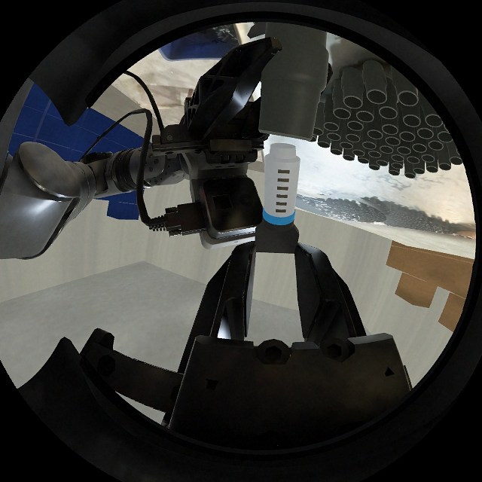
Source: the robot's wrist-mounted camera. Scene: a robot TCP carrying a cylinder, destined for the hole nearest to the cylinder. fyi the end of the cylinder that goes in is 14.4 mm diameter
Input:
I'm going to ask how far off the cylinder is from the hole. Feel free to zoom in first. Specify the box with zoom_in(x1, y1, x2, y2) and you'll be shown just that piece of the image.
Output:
zoom_in(200, 110, 360, 270)
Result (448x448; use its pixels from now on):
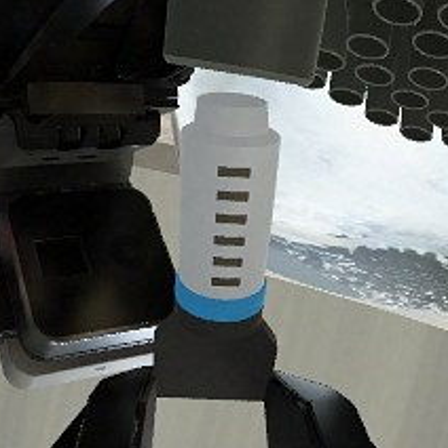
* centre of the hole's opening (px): (237, 71)
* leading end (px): (232, 99)
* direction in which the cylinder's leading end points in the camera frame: [-0.05, -0.74, -0.67]
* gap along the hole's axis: 4 mm
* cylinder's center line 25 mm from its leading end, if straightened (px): (207, 256)
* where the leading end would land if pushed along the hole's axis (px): (236, 71)

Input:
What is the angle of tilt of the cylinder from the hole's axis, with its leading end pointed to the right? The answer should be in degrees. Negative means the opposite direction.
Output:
-5

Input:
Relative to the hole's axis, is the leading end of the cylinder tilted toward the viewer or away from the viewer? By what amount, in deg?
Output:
8° toward

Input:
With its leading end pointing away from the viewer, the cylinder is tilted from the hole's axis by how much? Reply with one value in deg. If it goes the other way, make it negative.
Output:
-8
